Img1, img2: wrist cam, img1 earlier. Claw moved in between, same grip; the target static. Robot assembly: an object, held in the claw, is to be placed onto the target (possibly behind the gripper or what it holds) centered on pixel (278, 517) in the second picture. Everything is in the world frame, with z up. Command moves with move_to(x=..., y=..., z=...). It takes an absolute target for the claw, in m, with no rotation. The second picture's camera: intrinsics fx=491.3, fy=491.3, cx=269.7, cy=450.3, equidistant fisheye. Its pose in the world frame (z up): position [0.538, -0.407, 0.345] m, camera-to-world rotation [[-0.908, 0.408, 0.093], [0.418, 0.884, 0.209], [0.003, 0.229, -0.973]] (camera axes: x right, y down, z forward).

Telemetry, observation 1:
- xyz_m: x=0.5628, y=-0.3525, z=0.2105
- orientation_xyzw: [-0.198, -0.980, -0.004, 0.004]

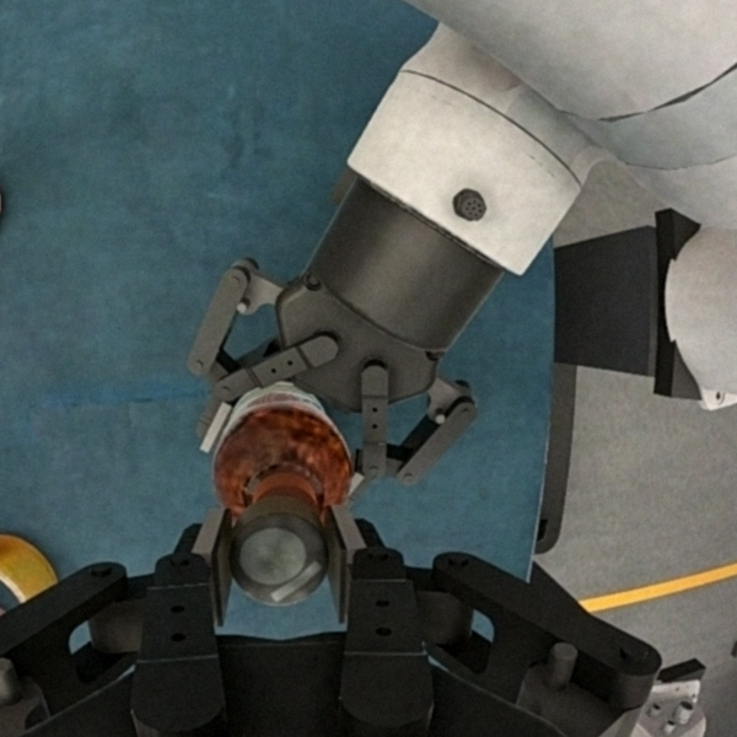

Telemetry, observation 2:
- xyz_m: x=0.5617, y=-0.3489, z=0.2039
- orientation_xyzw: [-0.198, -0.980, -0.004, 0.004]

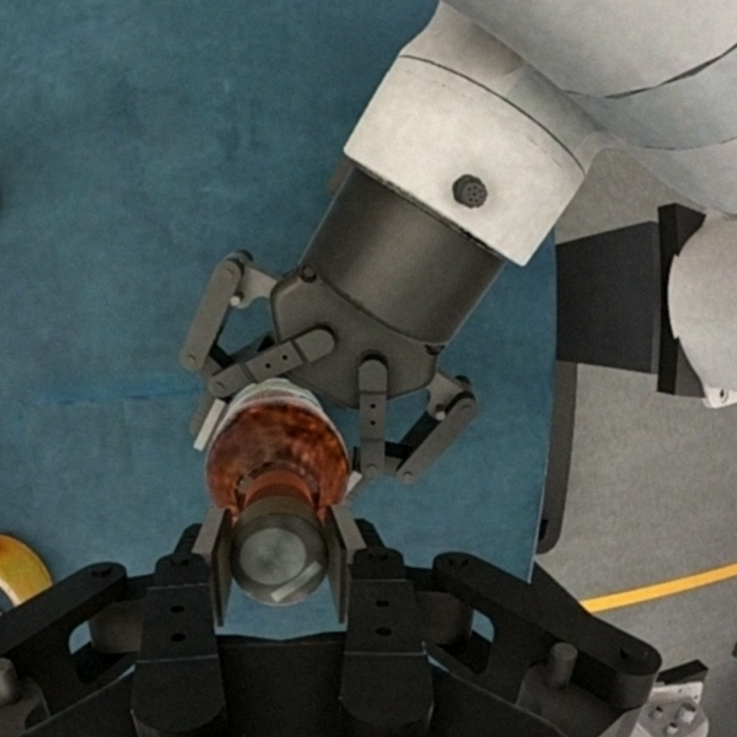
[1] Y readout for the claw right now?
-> -0.3489 m
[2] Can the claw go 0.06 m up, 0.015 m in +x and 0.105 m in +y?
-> move_to(x=0.5767, y=-0.2439, z=0.2639)
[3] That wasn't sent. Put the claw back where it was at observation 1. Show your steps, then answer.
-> Now at x=0.5617, y=-0.3489, z=0.2039
Move by x=0.0011, y=-0.0036, z=0.0066
x: 0.5617 + 0.0011 = 0.5628
y: -0.3489 - 0.0036 = -0.3525
z: 0.2039 + 0.0066 = 0.2105
Answer: move_to(x=0.5628, y=-0.3525, z=0.2105)
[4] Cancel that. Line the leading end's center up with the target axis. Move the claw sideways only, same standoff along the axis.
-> move_to(x=0.5603, y=-0.3510, z=0.2039)
